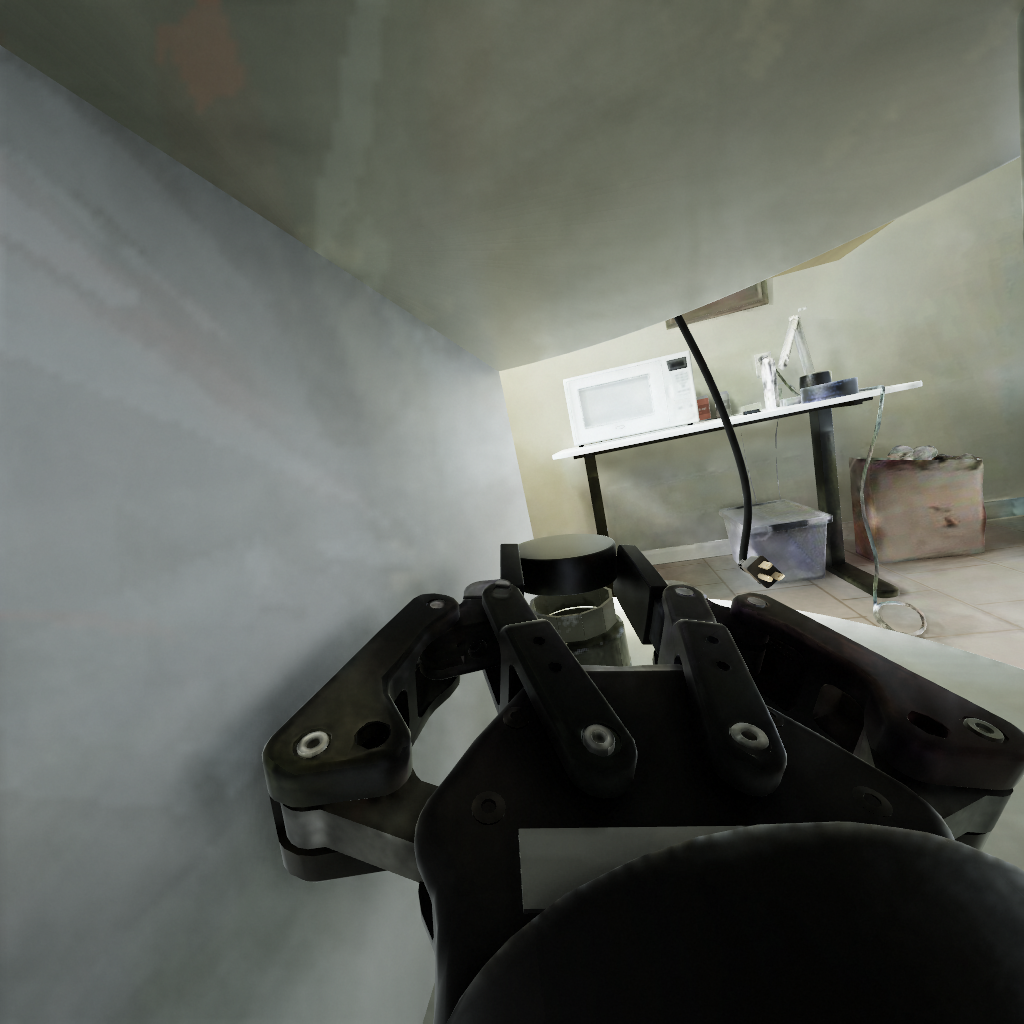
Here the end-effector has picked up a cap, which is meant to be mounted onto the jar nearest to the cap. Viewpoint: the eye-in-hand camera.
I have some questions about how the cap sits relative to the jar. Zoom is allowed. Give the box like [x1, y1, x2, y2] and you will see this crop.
[460, 480, 620, 640]
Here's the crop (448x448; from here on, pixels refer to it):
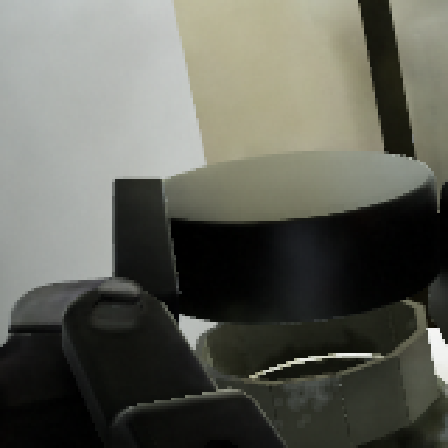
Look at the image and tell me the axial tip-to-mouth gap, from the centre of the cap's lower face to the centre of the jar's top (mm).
13 mm
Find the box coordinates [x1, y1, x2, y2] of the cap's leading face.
[147, 232, 443, 327]
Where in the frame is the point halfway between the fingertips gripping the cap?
[293, 239]
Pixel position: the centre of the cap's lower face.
[292, 274]
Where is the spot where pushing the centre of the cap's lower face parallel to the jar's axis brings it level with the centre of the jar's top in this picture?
[308, 356]
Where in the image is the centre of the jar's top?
[307, 332]
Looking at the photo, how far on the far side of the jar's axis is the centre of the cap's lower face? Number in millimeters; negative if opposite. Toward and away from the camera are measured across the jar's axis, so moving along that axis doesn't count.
-10
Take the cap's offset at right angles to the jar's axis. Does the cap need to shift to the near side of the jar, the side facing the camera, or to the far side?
far
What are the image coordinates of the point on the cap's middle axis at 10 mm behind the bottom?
[285, 210]
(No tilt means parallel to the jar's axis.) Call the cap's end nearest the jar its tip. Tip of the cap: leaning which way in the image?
Left
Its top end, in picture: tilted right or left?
right
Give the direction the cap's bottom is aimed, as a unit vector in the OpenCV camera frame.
[0.13, 0.98, 0.14]
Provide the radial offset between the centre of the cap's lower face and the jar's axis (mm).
10 mm
